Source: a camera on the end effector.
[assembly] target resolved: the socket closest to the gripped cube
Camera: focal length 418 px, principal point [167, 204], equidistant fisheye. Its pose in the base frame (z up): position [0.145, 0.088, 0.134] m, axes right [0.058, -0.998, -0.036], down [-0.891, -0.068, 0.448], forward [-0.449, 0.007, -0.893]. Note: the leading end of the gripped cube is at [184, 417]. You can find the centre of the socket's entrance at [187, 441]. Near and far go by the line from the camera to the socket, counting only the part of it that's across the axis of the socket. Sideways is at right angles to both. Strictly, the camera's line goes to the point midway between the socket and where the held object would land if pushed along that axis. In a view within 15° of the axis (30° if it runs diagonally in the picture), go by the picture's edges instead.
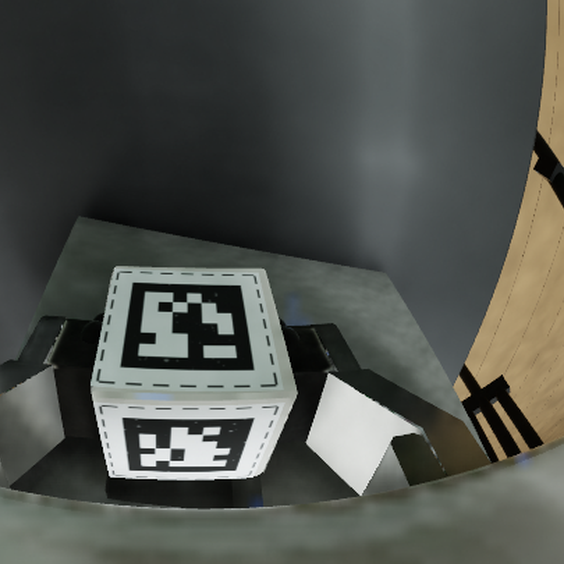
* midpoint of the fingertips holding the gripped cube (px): [188, 350]
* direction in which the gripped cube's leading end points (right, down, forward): [-0.02, 0.87, 0.49]
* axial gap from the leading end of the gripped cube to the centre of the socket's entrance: 3.9 mm
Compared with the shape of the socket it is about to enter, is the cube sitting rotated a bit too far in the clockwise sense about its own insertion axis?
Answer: No
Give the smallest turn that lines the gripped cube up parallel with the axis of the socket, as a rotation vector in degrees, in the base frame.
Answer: [0, 3, -10]
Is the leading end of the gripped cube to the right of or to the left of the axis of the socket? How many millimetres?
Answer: left, 2.6 mm
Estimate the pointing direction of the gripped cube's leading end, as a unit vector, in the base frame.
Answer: [-1.00, -0.04, -0.05]
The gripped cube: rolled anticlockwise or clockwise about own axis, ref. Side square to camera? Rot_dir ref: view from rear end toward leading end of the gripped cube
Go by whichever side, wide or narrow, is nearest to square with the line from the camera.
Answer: anticlockwise
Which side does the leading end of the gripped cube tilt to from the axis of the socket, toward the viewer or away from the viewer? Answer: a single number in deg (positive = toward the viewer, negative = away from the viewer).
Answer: -6
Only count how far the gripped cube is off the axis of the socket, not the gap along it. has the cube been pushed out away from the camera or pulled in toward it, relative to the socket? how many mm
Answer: pushed out away from the camera, 2.9 mm
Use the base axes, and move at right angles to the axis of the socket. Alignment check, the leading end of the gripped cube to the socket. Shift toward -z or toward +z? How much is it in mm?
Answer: +z, 3.6 mm
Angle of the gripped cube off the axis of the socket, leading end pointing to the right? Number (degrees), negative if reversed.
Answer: +9
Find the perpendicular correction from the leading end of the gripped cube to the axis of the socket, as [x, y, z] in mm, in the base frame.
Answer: [-0.2, -1.5, 3.6]
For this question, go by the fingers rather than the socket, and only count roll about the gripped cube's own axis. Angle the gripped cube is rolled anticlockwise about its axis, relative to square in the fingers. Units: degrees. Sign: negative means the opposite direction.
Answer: +1
